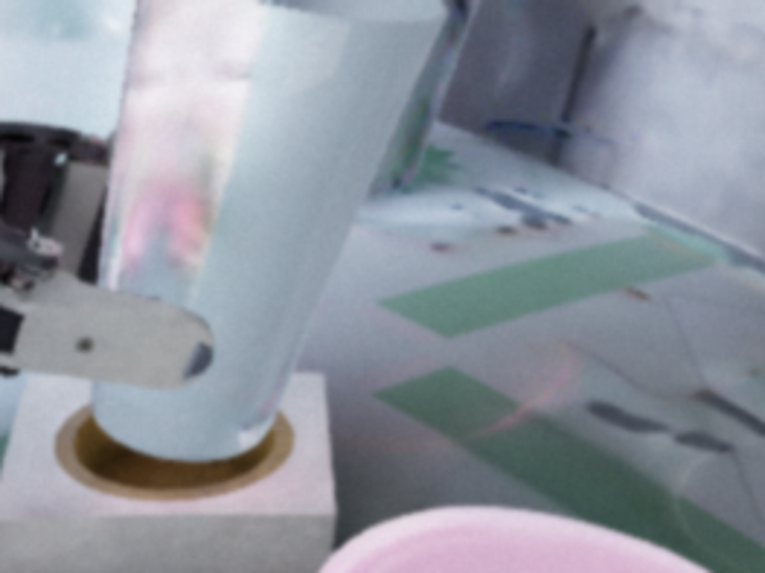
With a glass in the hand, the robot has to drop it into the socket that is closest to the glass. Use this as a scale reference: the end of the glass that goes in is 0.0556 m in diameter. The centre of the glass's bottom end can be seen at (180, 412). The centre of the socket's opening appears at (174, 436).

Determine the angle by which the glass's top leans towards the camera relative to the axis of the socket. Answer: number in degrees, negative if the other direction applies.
4.5
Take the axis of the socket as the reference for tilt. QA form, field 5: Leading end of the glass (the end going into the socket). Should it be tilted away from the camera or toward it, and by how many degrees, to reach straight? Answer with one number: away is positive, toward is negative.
-4.5°
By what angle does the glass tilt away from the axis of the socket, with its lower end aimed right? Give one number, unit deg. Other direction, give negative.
-8.5
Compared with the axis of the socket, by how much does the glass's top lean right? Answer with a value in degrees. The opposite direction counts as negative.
8.5
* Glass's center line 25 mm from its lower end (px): (196, 339)
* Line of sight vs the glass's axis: 56.3°
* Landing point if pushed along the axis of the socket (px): (179, 432)
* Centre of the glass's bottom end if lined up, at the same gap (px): (174, 416)
